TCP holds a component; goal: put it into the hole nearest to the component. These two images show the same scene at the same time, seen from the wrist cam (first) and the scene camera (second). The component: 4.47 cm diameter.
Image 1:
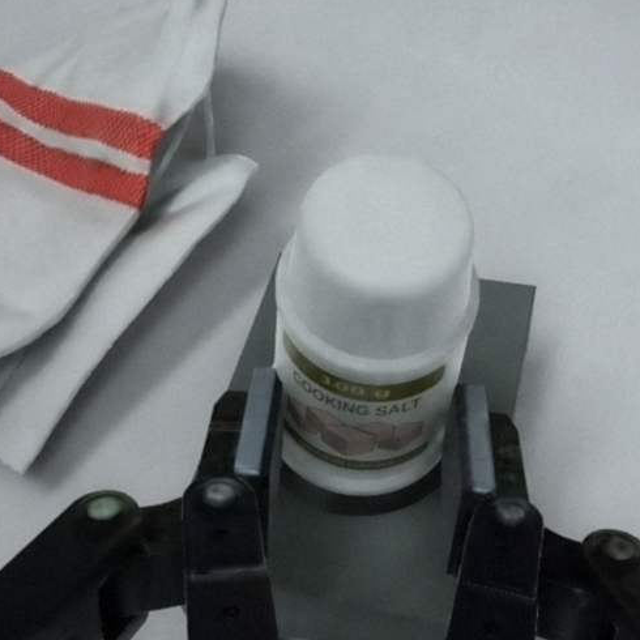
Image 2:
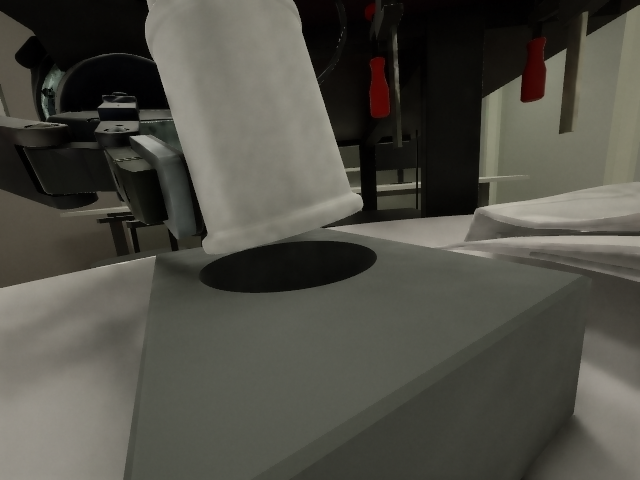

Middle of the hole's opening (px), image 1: (363,427)
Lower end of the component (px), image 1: (360,407)
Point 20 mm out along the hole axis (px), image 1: (358,376)
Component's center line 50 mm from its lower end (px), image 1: (378,283)
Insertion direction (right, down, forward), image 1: [0.05, 0.54, 0.84]
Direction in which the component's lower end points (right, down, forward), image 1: [-0.07, 0.41, 0.91]
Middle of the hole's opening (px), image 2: (290,258)
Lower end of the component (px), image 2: (287,229)
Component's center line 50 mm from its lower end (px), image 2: (230,39)
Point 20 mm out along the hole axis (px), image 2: (283,188)
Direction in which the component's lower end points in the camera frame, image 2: [0.27, 0.95, 0.17]
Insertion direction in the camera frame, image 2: [0.08, 0.98, 0.20]
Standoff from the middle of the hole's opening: 8.6 mm
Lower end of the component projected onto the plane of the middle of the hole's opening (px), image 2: (290,258)
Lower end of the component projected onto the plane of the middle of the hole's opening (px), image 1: (362,428)
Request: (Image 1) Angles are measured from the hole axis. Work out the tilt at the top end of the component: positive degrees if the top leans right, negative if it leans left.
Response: +6°
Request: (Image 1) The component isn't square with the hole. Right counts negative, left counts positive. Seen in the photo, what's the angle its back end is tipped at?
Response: -6°
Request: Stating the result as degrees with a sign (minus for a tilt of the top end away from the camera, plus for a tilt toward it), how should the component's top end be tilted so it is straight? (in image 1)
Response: -9°
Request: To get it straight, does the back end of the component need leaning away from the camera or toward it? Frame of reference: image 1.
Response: Away from the camera
